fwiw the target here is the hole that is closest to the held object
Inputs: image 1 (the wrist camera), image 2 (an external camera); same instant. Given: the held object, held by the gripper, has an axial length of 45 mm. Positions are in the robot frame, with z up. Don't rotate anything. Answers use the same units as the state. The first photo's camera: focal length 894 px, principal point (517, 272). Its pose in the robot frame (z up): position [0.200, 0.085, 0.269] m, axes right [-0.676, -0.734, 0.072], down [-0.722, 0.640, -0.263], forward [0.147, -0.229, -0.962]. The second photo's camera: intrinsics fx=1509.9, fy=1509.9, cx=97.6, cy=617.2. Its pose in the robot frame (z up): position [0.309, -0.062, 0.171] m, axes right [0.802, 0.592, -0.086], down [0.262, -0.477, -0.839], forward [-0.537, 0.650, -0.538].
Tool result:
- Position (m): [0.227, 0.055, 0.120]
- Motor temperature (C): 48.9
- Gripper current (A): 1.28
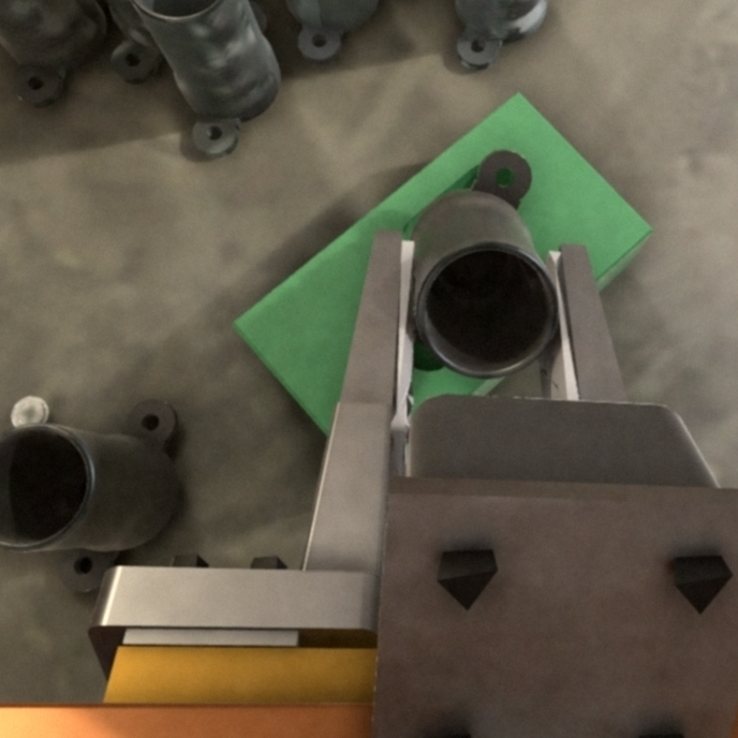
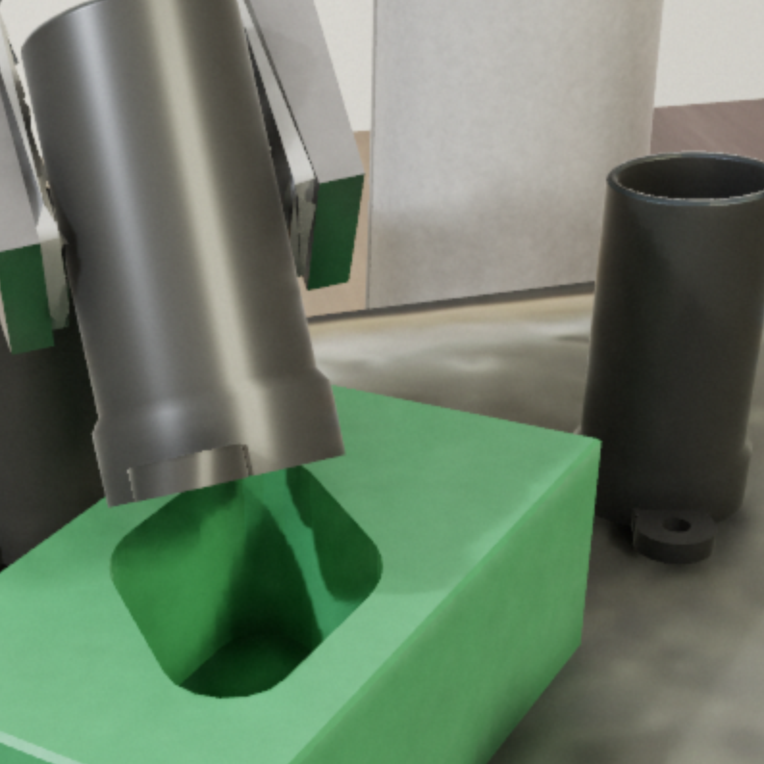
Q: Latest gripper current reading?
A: 1.28 A

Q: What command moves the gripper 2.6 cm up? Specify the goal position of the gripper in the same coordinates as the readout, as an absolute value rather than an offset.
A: [0.227, 0.055, 0.146]
